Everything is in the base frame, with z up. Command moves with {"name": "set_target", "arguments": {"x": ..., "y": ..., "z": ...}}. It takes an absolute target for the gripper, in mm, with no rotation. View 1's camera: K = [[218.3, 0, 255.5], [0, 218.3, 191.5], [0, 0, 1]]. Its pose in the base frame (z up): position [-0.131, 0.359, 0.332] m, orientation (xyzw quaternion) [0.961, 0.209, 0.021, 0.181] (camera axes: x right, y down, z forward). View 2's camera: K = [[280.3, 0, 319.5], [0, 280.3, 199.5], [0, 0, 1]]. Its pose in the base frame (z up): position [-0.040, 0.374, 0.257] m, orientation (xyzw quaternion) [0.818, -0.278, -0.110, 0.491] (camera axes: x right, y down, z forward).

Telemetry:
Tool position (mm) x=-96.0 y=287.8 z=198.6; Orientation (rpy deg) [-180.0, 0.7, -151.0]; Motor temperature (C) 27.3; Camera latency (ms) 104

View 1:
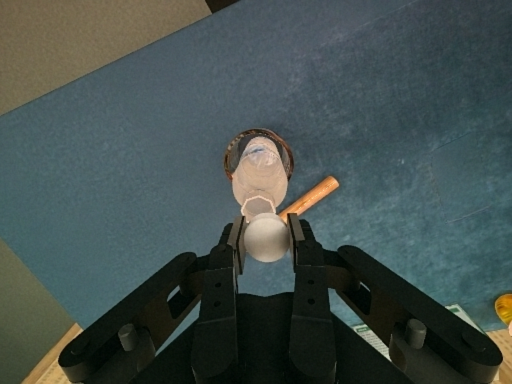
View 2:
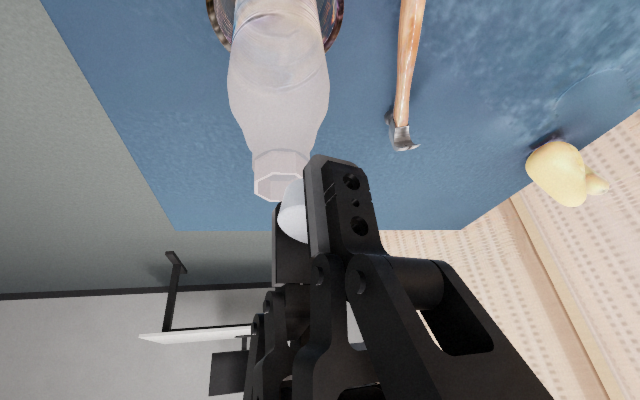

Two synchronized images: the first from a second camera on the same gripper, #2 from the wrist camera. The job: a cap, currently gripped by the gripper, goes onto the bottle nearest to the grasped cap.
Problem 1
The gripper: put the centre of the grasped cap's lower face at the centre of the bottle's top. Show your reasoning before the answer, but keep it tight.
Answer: Now at x=-96.0 y=287.8 z=198.6
Move by x=-11.8 y=10.3 z=-6.4
x: -96.0 - 11.8 = -107.8
y: 287.8 + 10.3 = 298.1
z: 198.6 - 6.4 = 192.2
Answer: {"name": "set_target", "arguments": {"x": -107.8, "y": 298.1, "z": 192.2}}

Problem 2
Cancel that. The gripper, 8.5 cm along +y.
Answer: {"name": "set_target", "arguments": {"x": -96.0, "y": 372.8, "z": 198.6}}
